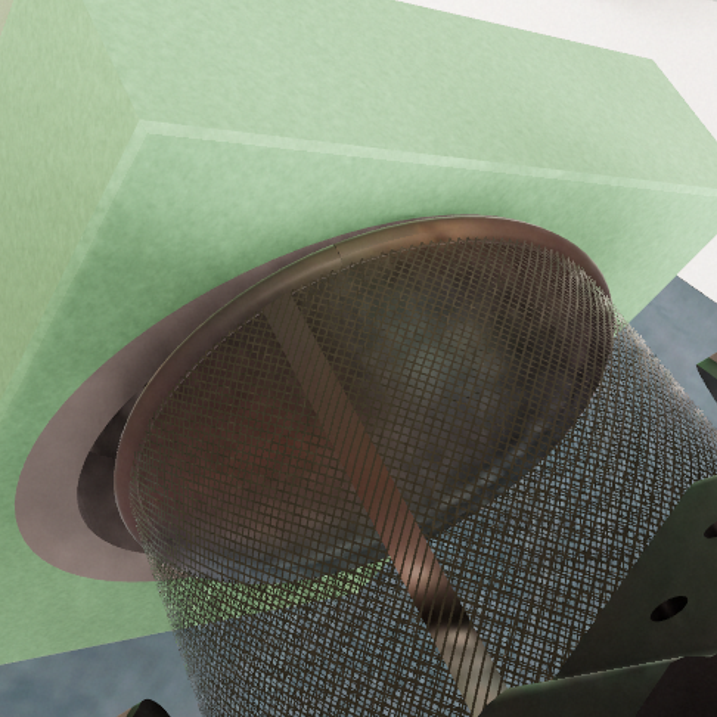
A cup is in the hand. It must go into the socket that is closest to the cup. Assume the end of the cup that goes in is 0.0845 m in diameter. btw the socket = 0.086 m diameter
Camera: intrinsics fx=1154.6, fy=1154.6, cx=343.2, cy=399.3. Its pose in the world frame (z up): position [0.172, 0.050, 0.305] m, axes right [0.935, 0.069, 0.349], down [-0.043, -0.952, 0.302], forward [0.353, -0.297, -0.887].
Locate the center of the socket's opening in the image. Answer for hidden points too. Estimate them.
[315, 425]

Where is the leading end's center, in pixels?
[371, 416]

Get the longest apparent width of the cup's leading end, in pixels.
533

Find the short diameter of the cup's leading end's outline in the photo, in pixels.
299

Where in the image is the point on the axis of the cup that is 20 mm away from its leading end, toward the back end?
[421, 515]

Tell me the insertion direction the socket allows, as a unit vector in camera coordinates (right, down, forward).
[-0.41, -0.80, 0.44]

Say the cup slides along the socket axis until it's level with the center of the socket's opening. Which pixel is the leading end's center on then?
[345, 366]

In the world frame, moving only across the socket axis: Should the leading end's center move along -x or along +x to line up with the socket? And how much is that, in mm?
0.4 mm -x

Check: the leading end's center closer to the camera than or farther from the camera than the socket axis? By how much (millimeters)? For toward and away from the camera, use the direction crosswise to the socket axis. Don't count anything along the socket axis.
15.3 mm closer

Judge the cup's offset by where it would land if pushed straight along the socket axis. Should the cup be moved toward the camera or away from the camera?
away from the camera

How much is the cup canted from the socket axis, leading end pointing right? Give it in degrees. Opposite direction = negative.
0.7

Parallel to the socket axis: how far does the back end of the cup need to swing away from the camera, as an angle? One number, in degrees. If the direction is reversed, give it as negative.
8.7

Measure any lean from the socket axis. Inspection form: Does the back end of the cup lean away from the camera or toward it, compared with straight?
The back end leans 8.7° toward the camera.

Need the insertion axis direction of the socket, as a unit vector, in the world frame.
[-0.19, 0.60, -0.77]

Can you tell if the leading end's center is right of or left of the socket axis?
right

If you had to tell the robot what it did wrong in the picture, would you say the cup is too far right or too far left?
I'd say it's too far right.

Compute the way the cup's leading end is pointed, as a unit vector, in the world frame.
[-0.11, 0.51, -0.86]

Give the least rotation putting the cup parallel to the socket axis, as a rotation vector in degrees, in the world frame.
[7, 5, 2]
